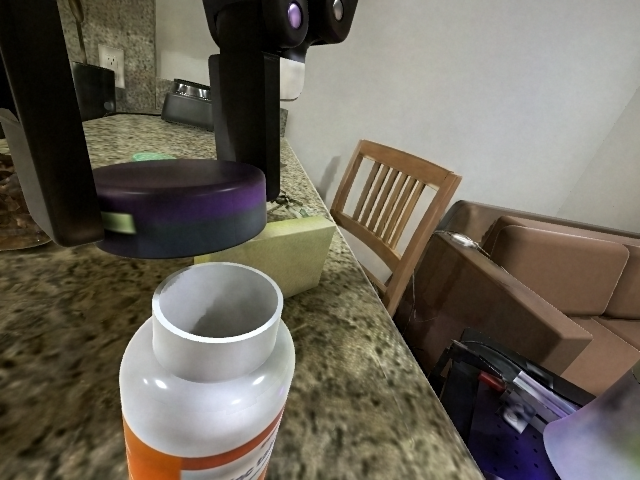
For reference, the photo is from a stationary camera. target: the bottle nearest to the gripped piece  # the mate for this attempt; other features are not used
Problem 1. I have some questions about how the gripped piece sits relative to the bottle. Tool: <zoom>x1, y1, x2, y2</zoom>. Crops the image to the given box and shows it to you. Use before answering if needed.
<zoom>0, 70, 370, 440</zoom>
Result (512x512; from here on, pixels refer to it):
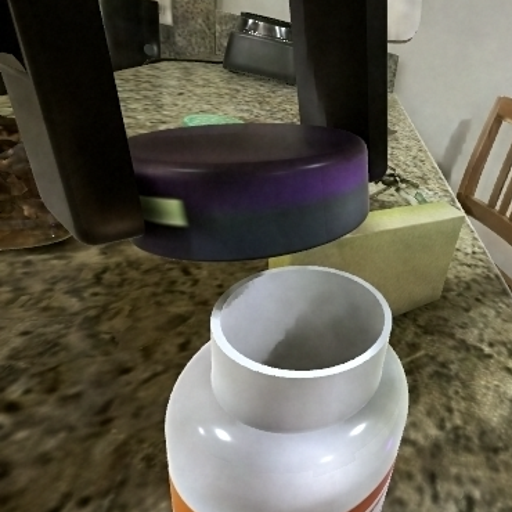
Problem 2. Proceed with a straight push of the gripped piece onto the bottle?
Not yet. Swing the gripped piece's top 10 degrees right and 6 degrees towards the camera, pivoting on its lower end. Shift the gripped piece 10 mm right and 6 mm towards the camera. Then push it straight on.
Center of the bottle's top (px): (308, 311)
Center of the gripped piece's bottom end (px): (261, 213)
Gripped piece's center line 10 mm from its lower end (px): (253, 160)
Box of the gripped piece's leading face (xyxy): [127, 183, 369, 264]
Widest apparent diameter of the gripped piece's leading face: 243 px
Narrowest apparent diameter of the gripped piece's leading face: 77 px
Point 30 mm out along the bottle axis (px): (323, 171)
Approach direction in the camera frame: [-0.23, 0.87, 0.43]
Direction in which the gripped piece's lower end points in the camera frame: [-0.04, 0.91, 0.40]
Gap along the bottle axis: 18 mm
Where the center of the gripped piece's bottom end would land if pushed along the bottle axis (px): (258, 293)
